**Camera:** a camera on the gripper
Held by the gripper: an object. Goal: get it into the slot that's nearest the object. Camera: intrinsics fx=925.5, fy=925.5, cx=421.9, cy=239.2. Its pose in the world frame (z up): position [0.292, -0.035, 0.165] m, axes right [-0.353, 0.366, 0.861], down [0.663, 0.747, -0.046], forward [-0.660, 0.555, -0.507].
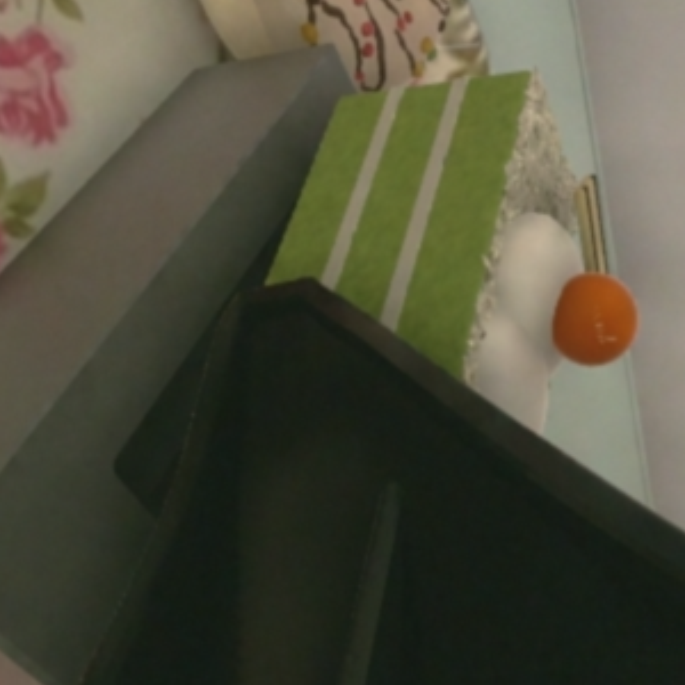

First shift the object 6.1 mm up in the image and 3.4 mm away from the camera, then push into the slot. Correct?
Not yet. That move goes the wrong way. Tilt the object's back end 6.0° toward the camera, pivoting on its leading end. Twist it 10.3° clockwise, as seen from its back end. Shift the object 6.1 mm down in the image and 3.4 mm away from the camera. Then push it straight in.
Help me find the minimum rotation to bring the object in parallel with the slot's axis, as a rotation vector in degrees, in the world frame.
[4, 4, 0]
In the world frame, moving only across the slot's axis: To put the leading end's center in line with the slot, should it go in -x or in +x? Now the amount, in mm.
+x, 2.1 mm
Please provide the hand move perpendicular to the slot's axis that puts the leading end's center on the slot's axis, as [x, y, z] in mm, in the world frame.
[2.1, 6.6, 0.0]
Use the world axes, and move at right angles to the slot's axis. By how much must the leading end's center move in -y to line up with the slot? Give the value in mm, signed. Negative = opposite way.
-6.6
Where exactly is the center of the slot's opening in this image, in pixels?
(288,353)
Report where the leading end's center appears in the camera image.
(318,312)
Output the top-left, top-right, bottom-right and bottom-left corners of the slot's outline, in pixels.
(335,143), (405,278), (232,606), (107,468)
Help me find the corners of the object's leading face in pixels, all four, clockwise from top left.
(338,93), (404,210), (295,559), (187,467)
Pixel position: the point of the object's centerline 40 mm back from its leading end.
(587,309)
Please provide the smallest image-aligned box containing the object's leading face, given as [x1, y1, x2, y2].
[187, 93, 404, 559]
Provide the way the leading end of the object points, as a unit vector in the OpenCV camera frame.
[-0.91, 0.04, 0.41]
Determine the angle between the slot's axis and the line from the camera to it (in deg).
51.3°
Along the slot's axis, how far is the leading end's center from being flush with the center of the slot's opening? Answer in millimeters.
8.1 mm
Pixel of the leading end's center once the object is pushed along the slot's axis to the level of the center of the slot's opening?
(275,312)
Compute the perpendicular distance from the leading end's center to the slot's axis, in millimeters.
7.0 mm
